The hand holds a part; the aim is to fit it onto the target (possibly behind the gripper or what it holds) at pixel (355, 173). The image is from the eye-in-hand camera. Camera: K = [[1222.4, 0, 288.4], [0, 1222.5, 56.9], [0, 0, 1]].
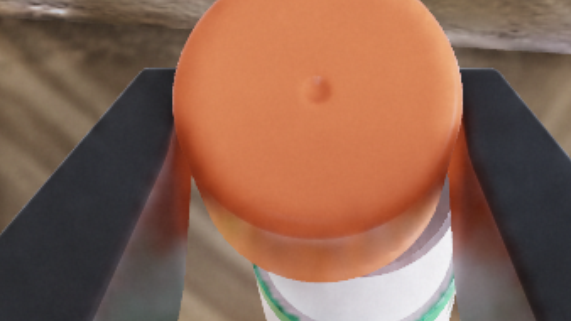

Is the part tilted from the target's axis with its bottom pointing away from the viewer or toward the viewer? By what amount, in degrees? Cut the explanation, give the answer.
away, 8°

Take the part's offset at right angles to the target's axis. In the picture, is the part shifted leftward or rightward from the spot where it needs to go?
It's shifted leftward.

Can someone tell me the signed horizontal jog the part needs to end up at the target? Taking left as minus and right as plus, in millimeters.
+3.6 mm

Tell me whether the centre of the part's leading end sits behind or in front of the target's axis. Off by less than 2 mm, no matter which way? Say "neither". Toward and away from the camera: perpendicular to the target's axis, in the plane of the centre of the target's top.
neither

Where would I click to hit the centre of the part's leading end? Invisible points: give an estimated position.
(320, 159)

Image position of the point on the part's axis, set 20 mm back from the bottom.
(317, 100)

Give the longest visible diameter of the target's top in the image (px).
217 px

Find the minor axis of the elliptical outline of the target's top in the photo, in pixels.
200 px

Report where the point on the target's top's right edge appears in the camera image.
(464, 169)

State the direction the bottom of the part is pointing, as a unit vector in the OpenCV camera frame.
[0.04, 0.34, 0.94]

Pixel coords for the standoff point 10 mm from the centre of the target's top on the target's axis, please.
(355, 134)

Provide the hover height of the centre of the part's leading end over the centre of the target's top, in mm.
3.0 mm

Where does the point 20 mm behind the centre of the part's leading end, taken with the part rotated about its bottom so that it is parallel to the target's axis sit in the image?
(314, 71)

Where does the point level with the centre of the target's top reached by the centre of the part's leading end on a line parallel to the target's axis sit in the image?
(321, 170)

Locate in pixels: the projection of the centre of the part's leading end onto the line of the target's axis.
(355, 162)
